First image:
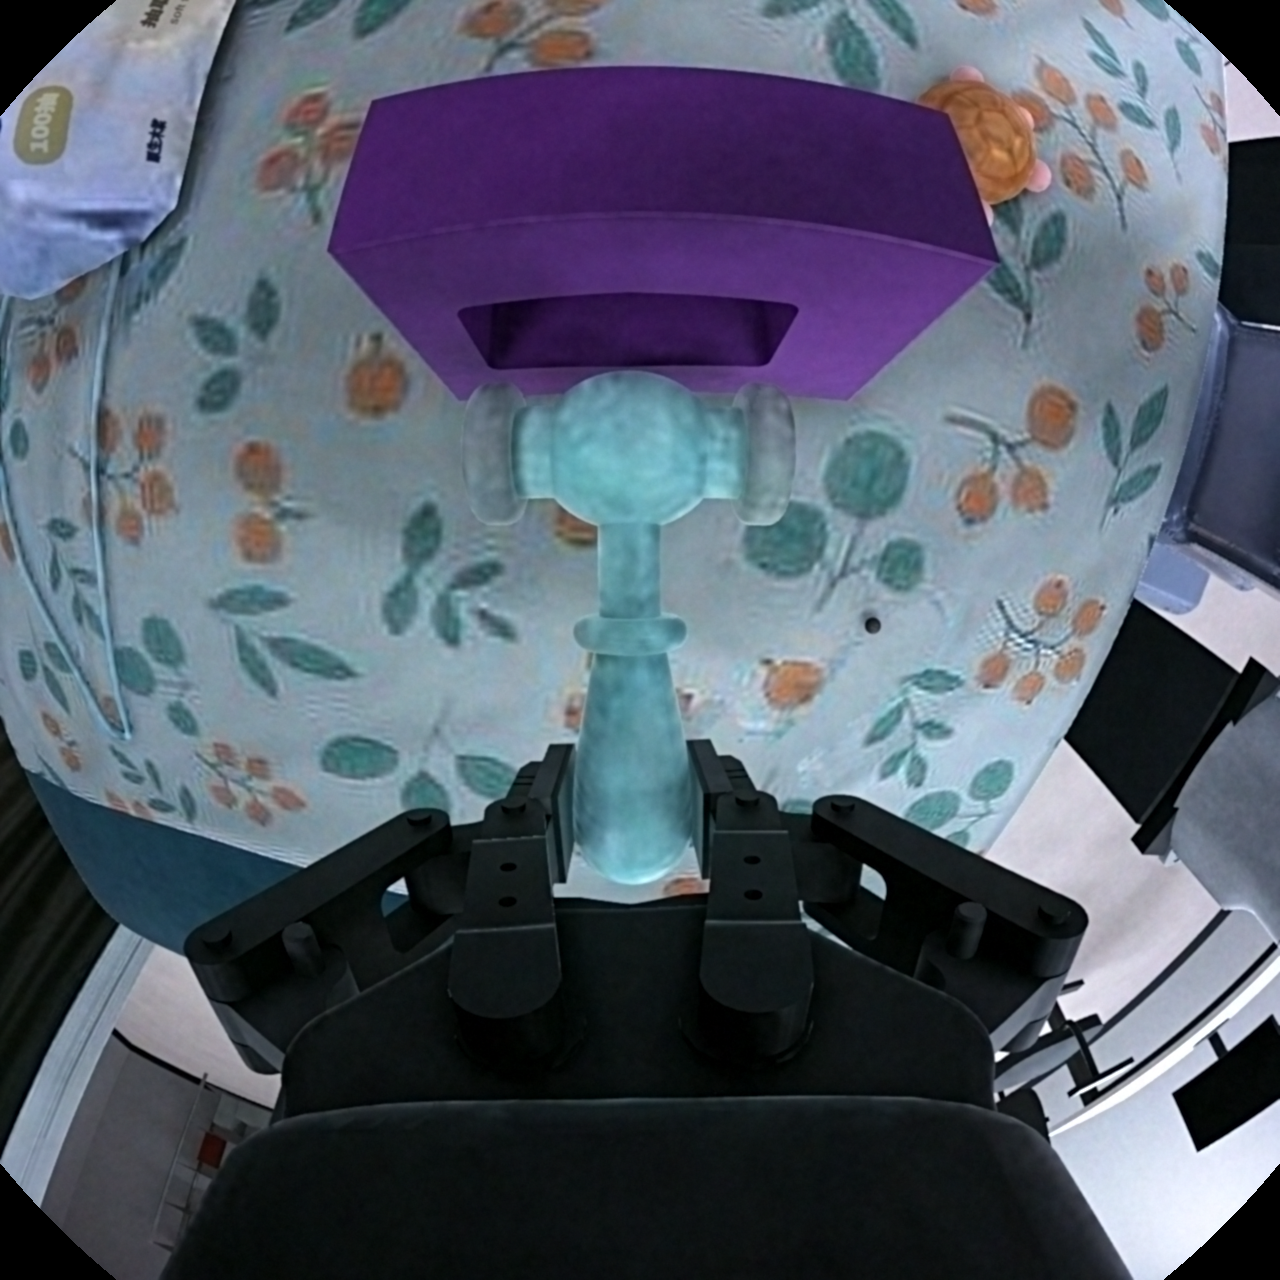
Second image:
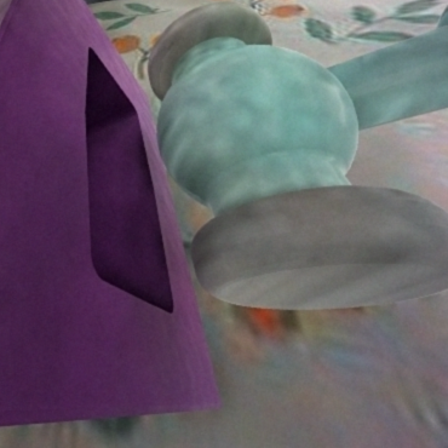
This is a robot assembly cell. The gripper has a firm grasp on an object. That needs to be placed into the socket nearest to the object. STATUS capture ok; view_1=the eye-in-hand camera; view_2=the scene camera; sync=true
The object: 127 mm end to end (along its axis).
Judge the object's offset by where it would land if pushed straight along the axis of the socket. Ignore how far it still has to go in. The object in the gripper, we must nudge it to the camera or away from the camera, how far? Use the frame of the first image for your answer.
To the camera, 5.7 mm.
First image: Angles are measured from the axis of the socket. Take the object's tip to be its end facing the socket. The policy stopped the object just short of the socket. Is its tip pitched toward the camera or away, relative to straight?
Its tip is pitched toward the camera.
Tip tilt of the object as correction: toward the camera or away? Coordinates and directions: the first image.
As correction, the tip should be tilted 5° away from the camera.
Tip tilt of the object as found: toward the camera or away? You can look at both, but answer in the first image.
As found, the tip is tilted 5° toward the camera.
